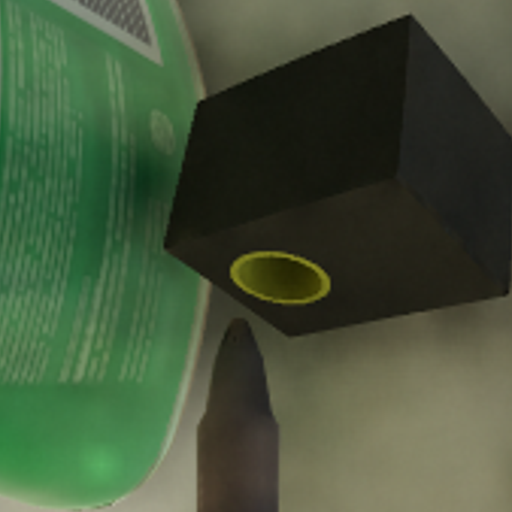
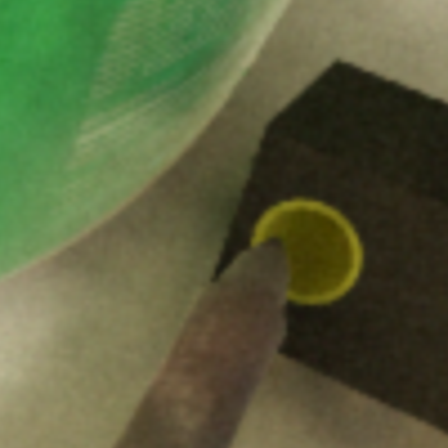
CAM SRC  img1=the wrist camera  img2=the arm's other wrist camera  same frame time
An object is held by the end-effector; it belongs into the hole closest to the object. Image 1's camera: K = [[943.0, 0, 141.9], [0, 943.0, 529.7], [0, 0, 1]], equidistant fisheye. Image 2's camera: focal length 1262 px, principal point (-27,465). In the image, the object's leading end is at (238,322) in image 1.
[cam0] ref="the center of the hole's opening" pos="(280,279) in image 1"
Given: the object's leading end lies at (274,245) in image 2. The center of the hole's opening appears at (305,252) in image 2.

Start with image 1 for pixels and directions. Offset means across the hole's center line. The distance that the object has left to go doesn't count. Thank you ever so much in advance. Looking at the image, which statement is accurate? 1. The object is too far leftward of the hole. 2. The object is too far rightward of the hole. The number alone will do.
1
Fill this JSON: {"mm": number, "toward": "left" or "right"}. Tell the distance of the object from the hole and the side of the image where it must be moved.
{"mm": 4.6, "toward": "right"}
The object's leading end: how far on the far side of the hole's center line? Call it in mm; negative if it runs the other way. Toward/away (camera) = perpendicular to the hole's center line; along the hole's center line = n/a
-1.2
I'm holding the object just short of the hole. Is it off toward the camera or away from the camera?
It's off toward the camera.
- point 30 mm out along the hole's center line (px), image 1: (245,474)
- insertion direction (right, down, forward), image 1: [0.20, -0.95, 0.23]
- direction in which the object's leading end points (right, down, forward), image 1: [0.04, -0.97, 0.25]
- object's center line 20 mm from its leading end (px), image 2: (227,339)
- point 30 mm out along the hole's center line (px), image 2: (215,359)
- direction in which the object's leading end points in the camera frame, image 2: [0.42, -0.64, 0.64]
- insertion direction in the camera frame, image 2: [0.52, -0.52, 0.68]
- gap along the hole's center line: 8.7 mm
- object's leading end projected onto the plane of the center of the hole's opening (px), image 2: (298,218)
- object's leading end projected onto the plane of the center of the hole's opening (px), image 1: (248,268)
